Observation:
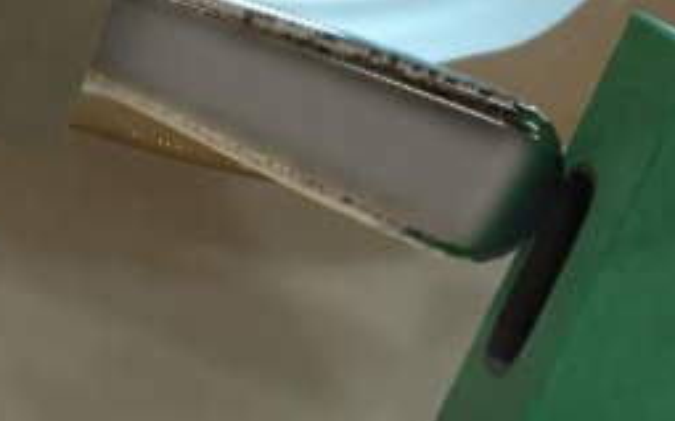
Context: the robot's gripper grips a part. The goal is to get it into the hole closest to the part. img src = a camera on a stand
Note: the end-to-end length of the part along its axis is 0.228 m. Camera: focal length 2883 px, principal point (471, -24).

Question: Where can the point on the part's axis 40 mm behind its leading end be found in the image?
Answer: (215, 66)
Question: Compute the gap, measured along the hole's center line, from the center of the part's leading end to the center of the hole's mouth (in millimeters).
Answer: 0.9 mm
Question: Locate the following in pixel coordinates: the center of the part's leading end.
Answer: (546, 205)
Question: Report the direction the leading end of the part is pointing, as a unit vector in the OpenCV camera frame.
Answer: [0.86, 0.39, 0.33]
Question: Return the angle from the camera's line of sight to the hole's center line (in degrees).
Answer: 67°
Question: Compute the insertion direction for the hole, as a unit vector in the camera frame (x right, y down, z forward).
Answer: [0.86, 0.39, 0.34]
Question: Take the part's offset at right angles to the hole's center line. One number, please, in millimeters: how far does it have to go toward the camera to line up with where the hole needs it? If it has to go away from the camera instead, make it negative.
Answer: +3.1 mm
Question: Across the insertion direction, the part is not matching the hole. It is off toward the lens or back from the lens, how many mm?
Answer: Back from the lens, 3.1 mm.
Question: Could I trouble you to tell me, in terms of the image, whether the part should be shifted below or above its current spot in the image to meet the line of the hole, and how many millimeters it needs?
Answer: Below, 6.6 mm
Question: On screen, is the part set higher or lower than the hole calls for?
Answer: higher
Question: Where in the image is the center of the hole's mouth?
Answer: (540, 270)
